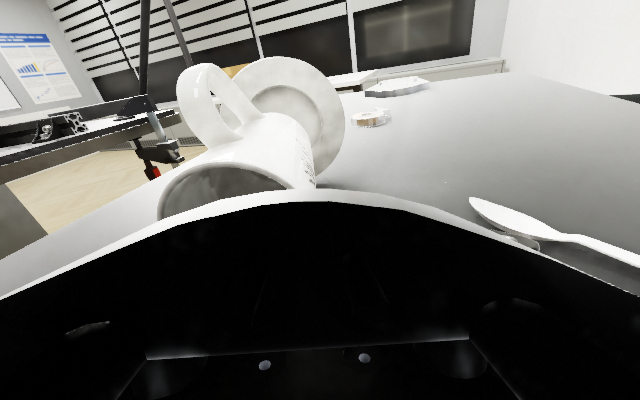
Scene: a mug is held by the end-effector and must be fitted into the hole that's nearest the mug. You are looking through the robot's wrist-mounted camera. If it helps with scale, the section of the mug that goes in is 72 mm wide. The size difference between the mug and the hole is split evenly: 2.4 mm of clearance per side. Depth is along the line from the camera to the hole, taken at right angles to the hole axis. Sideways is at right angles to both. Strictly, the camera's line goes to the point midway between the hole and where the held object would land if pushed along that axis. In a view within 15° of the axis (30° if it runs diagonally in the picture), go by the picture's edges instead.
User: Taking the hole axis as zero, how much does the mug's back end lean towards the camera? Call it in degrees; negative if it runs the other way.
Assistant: -4
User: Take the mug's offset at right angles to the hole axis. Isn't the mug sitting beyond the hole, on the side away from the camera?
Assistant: Yes
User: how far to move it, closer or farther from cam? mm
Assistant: closer, 18.5 mm
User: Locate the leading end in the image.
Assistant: (275, 149)
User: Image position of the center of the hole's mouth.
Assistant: (283, 127)
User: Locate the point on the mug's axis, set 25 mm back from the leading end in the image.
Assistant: (271, 159)
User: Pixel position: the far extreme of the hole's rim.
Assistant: (269, 161)
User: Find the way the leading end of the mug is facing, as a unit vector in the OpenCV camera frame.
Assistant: [0.00, -0.53, 0.85]
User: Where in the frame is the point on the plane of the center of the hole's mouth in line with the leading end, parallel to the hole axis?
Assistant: (277, 145)
